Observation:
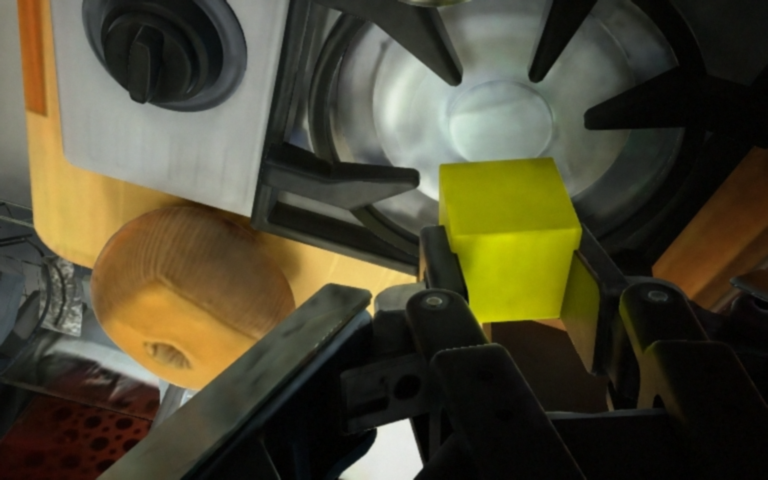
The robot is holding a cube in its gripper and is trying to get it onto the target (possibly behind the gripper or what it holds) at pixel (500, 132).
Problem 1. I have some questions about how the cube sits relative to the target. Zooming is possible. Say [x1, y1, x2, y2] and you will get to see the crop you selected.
[310, 0, 670, 360]
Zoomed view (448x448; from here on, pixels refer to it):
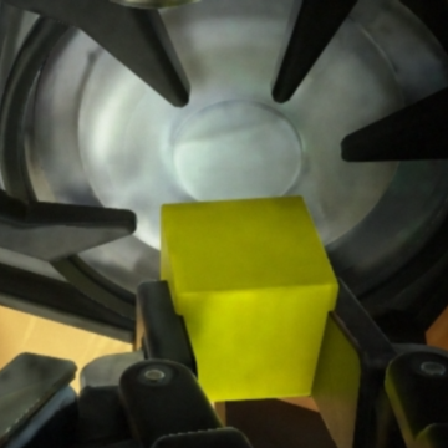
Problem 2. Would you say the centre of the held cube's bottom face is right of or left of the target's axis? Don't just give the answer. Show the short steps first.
Leading end at (227, 254), target at (236, 164)
Gap along the axis ≈ 30.6 mm
Pushed straight on, it lands at (229, 172)
Its miss has a component of 7.1 px left
Scale that way ≈ 4.21 px/mm
Offset = 7.1 / 4.21 = 1.7 mm
=> Left
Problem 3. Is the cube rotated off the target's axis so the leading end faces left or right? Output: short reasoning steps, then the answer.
Leading end at (227, 254)
20 mm back along its center line: (243, 316)
If it were straight, that would be at (226, 319)
The difference has a component of 17.2 px right
At about 5.12 px/mm, that's 17.2 / 5.12 = 3.4 mm
Its rear end leans asin(3.4 / 20) = 10° that way, so its leading end points left
=> Left
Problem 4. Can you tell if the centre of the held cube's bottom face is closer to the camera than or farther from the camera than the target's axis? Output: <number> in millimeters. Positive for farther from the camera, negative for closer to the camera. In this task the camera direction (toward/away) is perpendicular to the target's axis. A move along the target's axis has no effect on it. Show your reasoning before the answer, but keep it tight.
Leading end at (227, 254), target at (236, 164)
Gap along the axis ≈ 30.6 mm
Pushed straight on, it lands at (229, 172)
Its miss has a component of 7.4 px farther from the camera
Scale that way ≈ 3.46 px/mm
Offset = 7.4 / 3.46 = 2.1 mm
=> 2.1
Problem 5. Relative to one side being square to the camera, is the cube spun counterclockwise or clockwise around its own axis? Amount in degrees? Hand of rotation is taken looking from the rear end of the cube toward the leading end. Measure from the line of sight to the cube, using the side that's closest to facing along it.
Clockwise, 14°
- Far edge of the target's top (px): (235, 214)
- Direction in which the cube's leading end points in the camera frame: [-0.04, -0.66, 0.75]
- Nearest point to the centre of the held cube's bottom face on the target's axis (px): (235, 246)
